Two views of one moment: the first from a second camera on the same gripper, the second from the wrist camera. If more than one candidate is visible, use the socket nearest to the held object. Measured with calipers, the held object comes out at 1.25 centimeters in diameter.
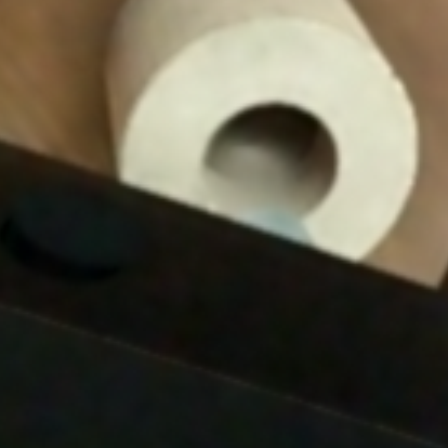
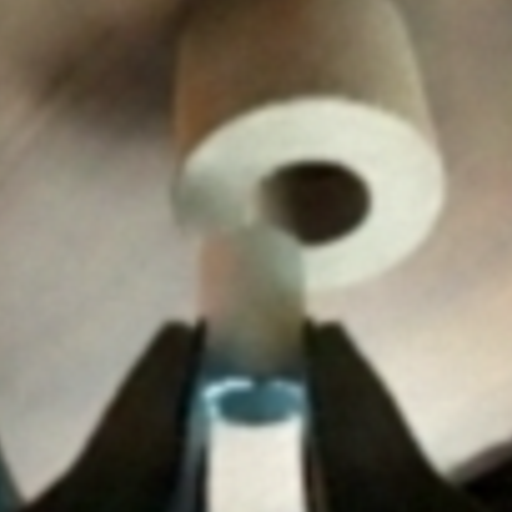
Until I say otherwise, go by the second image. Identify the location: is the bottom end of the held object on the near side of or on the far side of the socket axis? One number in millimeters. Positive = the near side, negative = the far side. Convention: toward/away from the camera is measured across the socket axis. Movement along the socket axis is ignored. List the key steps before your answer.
The second image: leading end at (250, 252), socket at (309, 205)
The first image: leading end at (258, 255), socket at (270, 167)
Let g be the gap along the axis, d the offset away from the second image's camera, and s the offset to the right in the second image
s ≈ -7.6 mm
In the second image it looks 4.9 mm out along the axis: 0.72 g + 0.7 d + 0.03 s = 4.9
In the first image it looks -4.7 mm across the axis (right is positive): 0.83 d + 0.56 s = -4.7
Solving: g = 7.6 mm, d = -0.5 mm
Answer: 0.5
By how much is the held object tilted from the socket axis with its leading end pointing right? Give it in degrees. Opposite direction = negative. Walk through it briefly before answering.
Leading end at (250, 252)
20 mm back along its center line: (255, 402)
If it were straight, that would be at (255, 392)
The difference has a component of 2.0 px left
At about 9.38 px/mm, that's 2.0 / 9.38 = 0.2 mm
Its tail end leans asin(0.2 / 20) = 1° that way, so its leading end points right
Answer: 1
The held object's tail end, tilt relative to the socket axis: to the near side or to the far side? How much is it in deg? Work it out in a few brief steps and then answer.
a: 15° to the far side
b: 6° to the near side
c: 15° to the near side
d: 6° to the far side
Leading end at (250, 252)
20 mm back along its center line: (255, 402)
If it were straight, that would be at (255, 392)
The difference has a component of 10.7 px to the far side
At about 4.97 px/mm, that's 10.7 / 4.97 = 2.2 mm
Its tail end leans asin(2.2 / 20) = 6° that way, so its leading end points to the near side
Answer: d
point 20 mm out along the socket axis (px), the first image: (300, 250)
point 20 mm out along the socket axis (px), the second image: (322, 332)
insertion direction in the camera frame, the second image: [-0.03, -0.61, 0.79]
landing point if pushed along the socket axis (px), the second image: (249, 207)
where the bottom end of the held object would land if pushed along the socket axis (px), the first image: (248, 223)
